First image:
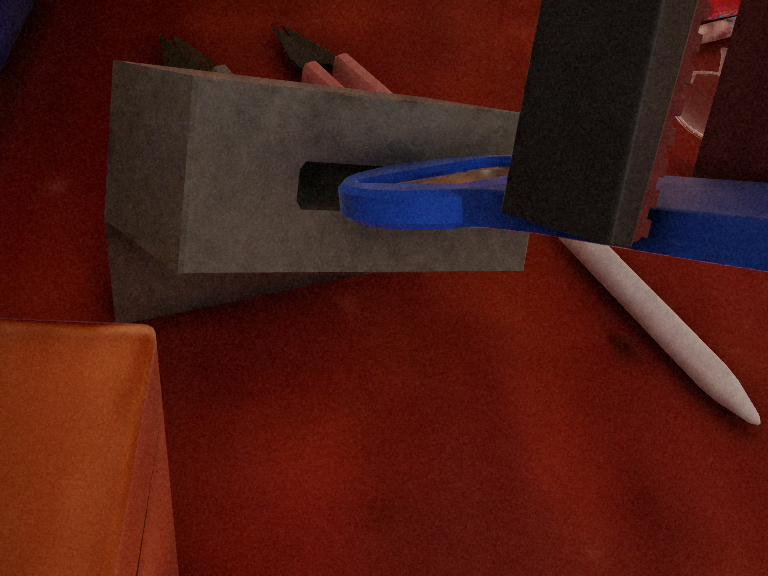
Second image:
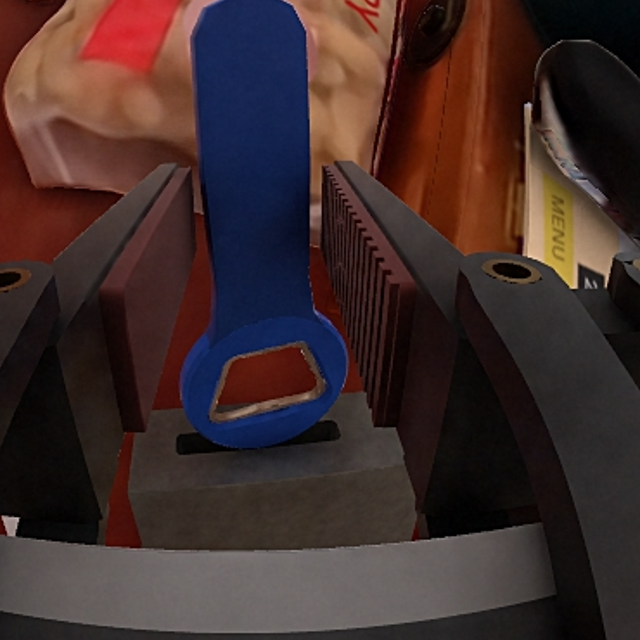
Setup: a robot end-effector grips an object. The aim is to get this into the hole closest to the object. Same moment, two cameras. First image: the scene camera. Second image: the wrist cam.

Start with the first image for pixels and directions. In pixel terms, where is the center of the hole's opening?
(402, 190)

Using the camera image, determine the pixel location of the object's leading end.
(393, 180)

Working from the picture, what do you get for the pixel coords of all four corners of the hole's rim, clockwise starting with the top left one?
(300, 160), (496, 174), (490, 216), (295, 209)

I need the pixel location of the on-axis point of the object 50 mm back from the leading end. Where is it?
(552, 198)

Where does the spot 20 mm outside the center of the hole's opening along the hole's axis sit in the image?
(454, 207)

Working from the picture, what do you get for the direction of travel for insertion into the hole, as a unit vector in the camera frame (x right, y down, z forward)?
[-0.52, -0.26, 0.82]

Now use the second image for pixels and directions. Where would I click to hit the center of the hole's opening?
(258, 437)

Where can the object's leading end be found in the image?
(269, 439)

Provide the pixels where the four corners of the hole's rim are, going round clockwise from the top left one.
(176, 434), (335, 419), (342, 439), (175, 455)

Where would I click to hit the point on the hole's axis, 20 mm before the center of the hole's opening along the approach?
(255, 386)

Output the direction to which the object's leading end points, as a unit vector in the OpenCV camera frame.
[0.04, 0.86, 0.50]

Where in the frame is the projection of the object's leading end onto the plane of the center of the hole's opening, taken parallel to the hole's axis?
(269, 441)

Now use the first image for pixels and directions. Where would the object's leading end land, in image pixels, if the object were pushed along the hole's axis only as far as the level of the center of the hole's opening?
(391, 179)

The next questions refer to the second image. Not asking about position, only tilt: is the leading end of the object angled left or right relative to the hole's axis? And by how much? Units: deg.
Right, 1.0°

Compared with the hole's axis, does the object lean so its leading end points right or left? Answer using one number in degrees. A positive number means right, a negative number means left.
1.0

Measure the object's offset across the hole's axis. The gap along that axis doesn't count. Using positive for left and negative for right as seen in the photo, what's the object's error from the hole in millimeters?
-3.5 mm

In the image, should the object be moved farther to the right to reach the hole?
No

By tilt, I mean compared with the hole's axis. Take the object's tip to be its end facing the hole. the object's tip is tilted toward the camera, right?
no

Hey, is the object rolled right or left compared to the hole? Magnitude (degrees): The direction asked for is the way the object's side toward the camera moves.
Right, 11.0°

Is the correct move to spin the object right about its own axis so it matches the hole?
No

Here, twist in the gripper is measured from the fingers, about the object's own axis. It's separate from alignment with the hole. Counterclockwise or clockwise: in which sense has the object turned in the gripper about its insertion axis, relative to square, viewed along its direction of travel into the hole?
Counterclockwise

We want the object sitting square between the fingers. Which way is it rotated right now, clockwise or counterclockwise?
Right now it's rotated counterclockwise, by 17.0°.

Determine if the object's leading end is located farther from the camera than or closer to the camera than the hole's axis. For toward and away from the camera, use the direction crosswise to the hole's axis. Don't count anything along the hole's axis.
Closer

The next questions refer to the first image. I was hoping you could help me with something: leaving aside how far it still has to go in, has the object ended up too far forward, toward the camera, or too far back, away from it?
forward
